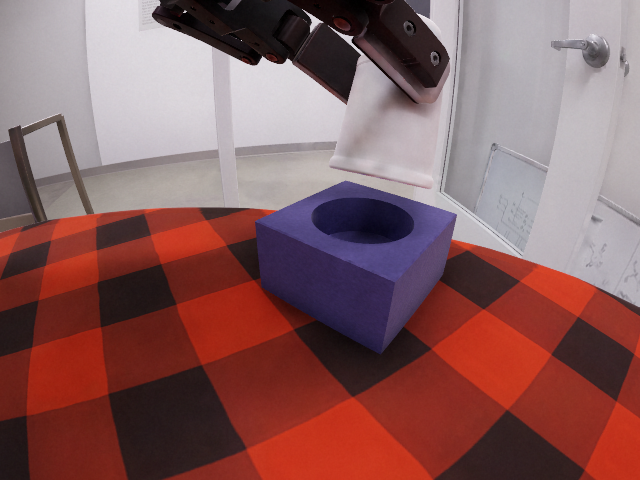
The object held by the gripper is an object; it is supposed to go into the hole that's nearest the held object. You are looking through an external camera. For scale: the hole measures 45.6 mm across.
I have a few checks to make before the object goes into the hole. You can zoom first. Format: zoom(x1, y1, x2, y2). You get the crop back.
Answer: zoom(200, 10, 490, 300)
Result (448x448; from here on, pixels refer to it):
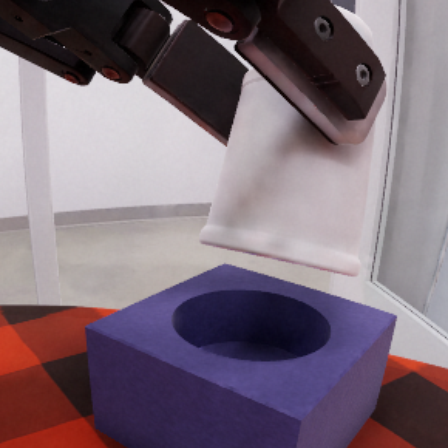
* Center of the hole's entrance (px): [251, 320]
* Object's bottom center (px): [278, 259]
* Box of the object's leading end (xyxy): [198, 243, 358, 277]
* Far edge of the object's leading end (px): [273, 259]
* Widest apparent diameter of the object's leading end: 164 px
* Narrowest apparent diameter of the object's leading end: 3 px
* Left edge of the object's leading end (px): [198, 243]
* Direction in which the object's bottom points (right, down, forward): [-0.19, 0.96, 0.21]
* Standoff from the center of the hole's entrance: 19.4 mm
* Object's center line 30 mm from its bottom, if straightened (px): [287, 147]
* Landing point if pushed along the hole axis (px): [271, 325]

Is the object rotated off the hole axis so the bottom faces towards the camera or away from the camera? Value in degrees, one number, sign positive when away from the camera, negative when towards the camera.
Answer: -19

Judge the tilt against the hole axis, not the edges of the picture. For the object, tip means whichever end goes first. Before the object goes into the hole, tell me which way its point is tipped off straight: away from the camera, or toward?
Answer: Toward

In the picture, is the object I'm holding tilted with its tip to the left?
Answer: Yes

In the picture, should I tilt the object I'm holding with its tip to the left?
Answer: No
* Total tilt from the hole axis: 20°
